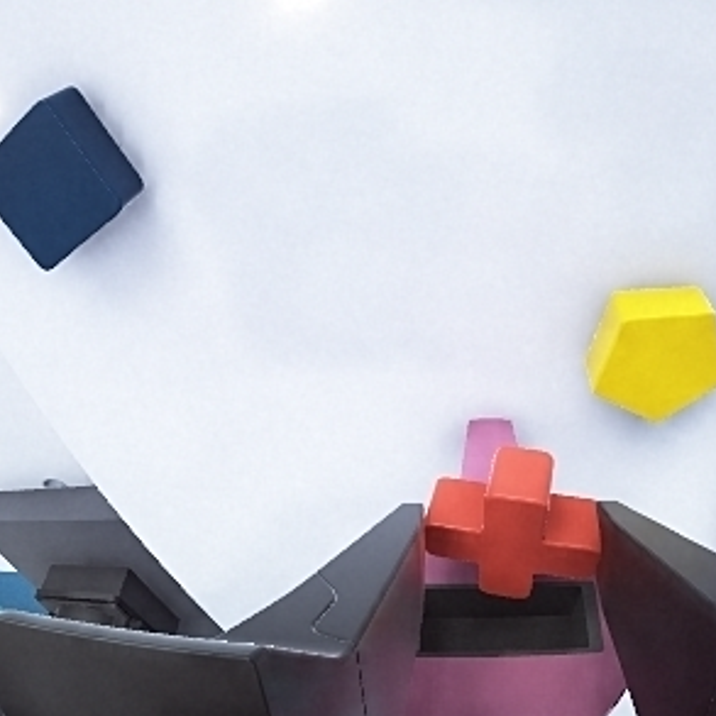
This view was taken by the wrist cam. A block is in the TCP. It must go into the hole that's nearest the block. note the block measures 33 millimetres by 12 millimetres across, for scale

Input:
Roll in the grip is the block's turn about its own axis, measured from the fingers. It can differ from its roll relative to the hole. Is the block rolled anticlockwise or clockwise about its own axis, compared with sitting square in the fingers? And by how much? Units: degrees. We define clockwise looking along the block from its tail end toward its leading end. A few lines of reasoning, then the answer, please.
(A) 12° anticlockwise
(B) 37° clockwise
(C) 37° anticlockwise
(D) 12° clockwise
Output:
Across its leading end, its midline runs from [483, 569] to [531, 576]
Square in the fingers, that would run from [483, 573] to [531, 572]
So it's rolled about 12° clockwise
Final answer: D
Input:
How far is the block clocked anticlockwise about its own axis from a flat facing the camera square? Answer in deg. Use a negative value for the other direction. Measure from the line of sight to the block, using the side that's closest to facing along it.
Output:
-1
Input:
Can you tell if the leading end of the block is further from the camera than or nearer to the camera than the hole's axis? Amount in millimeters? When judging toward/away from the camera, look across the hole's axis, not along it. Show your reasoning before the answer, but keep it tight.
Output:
Leading end at [507, 573], hole at [501, 618]
Gap along the axis ≈ 4.4 mm
Pushed straight in, it lands at [505, 583]
Its miss has a component of 35.6 px further from the camera
Scale that way ≈ 4.04 px/mm
Offset = 35.6 / 4.04 = 8.8 mm
Final answer: Further, 8.8 mm
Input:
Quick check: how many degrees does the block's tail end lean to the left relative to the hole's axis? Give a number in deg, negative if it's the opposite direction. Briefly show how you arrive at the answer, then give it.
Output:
Leading end at [507, 573]
30 mm back along its center line: [520, 483]
If it were straight, that would be at [519, 483]
The difference has a component of 0.8 px to the right
At about 5.79 px/mm, that's 0.8 / 5.79 = 0.1 mm
Its tail end leans asin(0.1 / 30) = 0° that way
Final answer: 0
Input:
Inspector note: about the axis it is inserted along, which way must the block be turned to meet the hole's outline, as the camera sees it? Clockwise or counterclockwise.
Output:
counterclockwise
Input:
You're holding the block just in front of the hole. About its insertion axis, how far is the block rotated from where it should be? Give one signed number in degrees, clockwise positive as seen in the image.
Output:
+12°
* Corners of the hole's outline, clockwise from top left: [416, 588], [581, 585], [589, 647], [414, 651]
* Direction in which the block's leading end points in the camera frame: [-0.01, 0.71, 0.70]
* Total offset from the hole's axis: 8.8 mm
